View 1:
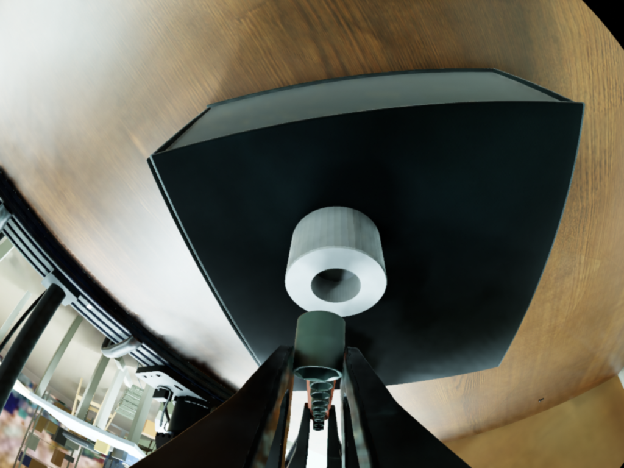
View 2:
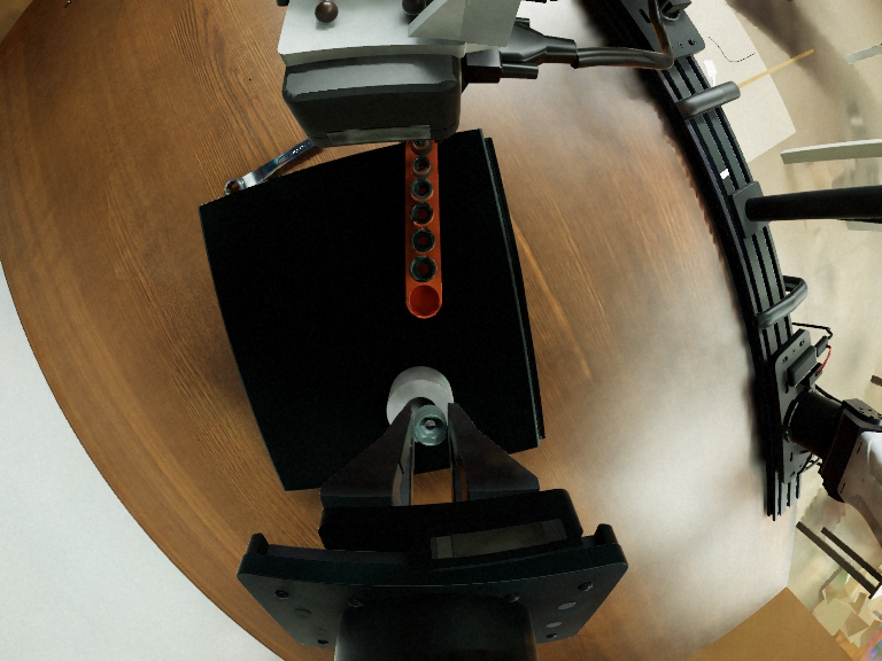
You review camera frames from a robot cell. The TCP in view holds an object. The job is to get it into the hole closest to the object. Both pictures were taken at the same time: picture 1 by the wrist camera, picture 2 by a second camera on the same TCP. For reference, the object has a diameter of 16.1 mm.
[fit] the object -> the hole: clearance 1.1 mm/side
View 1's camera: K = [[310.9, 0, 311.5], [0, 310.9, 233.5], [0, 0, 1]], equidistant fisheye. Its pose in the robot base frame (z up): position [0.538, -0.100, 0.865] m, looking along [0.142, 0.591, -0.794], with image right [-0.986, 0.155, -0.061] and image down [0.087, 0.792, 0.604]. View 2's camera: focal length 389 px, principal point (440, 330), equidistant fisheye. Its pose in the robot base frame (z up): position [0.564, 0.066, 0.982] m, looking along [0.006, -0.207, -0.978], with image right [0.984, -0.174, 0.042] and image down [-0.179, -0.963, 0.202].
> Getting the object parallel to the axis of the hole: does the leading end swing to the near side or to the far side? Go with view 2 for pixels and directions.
near side
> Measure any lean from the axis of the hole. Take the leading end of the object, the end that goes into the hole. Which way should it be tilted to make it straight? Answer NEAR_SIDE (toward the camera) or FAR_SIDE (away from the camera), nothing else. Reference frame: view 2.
NEAR_SIDE
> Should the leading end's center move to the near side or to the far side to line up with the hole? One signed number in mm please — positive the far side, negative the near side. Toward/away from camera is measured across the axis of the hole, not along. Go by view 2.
+2.3
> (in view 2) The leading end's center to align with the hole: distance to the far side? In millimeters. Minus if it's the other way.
+2.3
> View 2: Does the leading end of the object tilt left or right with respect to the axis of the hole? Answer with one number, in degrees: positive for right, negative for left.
-1
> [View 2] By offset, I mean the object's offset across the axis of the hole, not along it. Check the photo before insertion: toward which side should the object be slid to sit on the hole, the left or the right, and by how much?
The left, 4.6 mm
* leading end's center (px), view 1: (321, 321)
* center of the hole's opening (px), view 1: (335, 286)
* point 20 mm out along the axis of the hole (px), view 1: (335, 331)
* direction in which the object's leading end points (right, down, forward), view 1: [0.08, -0.72, 0.69]
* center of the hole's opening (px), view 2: (420, 412)
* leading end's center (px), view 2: (429, 419)
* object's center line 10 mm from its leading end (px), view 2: (430, 425)
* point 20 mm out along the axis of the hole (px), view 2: (420, 428)
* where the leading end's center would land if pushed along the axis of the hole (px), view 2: (429, 408)
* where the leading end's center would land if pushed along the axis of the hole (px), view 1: (322, 290)
